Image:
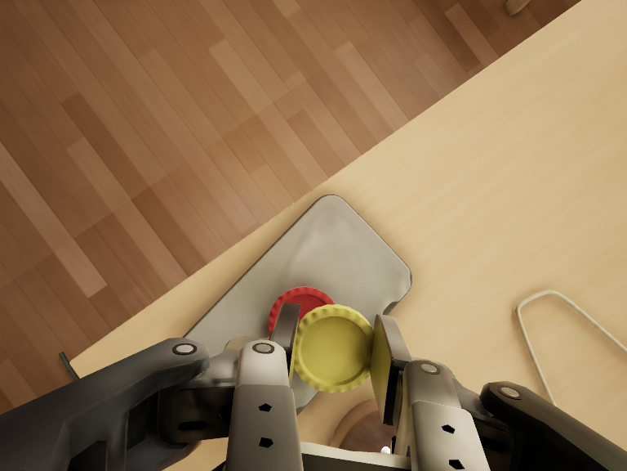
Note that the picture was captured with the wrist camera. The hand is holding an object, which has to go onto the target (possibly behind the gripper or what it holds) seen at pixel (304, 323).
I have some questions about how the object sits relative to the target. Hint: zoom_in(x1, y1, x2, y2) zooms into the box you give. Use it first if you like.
zoom_in(210, 240, 420, 450)
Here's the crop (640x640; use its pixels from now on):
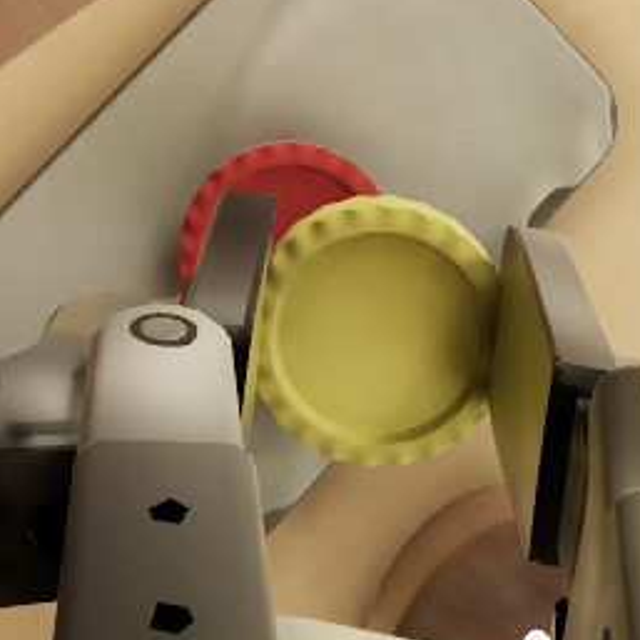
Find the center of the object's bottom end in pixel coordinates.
[377, 321]
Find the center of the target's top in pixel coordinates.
[289, 255]
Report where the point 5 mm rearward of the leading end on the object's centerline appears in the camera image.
[378, 336]
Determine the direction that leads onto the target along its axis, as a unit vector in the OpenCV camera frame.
[-0.10, 0.07, 0.99]
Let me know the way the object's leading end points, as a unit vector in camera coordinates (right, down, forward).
[0.02, -0.08, 1.00]
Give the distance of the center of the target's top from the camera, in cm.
17.7 cm
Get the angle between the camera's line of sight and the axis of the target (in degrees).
10°
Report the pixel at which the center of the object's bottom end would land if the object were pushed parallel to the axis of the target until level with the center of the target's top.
[351, 285]
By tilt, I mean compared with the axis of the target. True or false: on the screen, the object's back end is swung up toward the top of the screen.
False
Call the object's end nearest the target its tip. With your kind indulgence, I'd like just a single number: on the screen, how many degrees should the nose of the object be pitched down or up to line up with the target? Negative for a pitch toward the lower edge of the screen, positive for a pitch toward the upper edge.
-9°
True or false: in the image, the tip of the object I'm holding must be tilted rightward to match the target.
False
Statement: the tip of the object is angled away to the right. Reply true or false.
true
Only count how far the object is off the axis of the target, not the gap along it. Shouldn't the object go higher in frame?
Yes
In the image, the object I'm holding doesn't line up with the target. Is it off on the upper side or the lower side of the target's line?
lower
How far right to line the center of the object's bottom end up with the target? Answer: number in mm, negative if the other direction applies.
-8.9
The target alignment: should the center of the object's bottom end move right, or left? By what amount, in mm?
Left, 8.9 mm
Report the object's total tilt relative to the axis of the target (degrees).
11°
